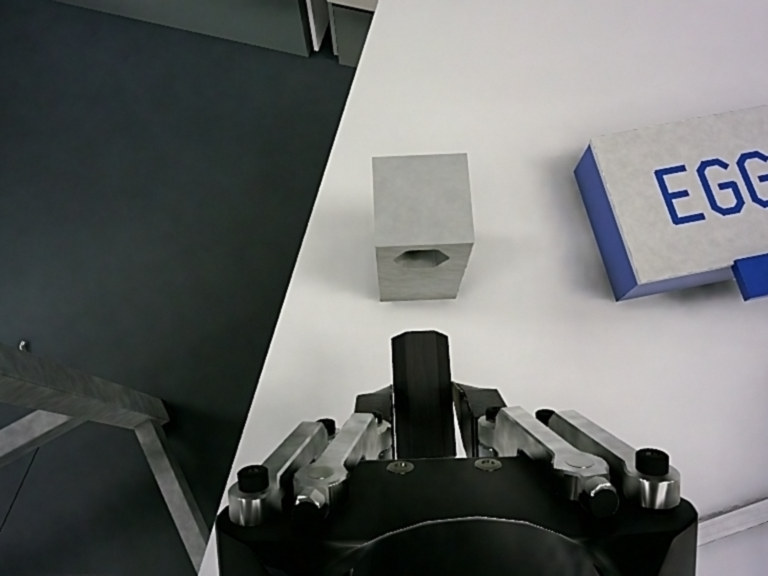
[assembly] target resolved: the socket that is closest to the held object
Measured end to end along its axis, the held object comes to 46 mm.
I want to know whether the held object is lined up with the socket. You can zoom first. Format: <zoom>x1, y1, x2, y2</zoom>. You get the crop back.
<zoom>250, 170, 640, 560</zoom>
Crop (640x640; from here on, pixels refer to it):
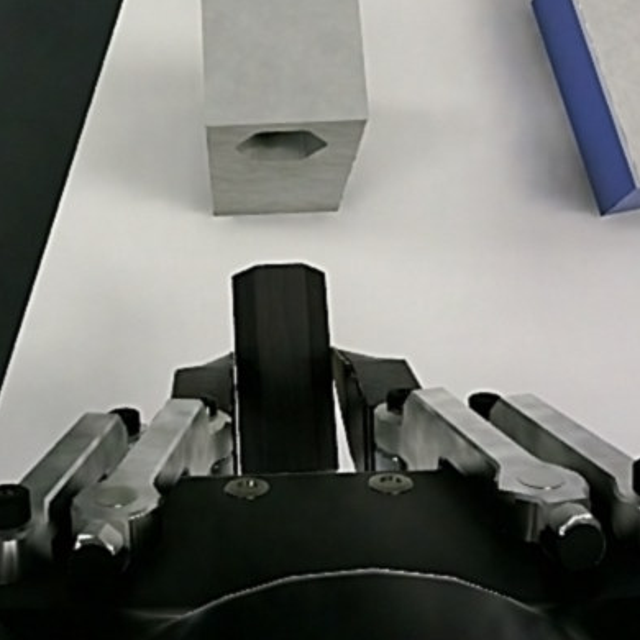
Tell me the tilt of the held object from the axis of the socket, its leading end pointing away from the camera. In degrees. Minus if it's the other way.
-1
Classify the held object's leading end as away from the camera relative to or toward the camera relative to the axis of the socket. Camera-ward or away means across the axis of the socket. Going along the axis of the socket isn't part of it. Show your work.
Leading end at (278, 272), socket at (281, 146)
Gap along the axis ≈ 34.9 mm
Pushed straight in, it lands at (270, 134)
Its miss has a component of 12.7 px toward the camera
Scale that way ≈ 1.4 px/mm
Offset = 12.7 / 1.4 = 9.1 mm
Final answer: Toward
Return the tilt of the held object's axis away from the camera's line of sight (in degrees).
78°
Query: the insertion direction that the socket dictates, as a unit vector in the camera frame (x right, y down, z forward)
[-0.04, -0.95, 0.30]
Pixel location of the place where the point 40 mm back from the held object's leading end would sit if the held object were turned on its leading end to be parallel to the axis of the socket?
(287, 446)
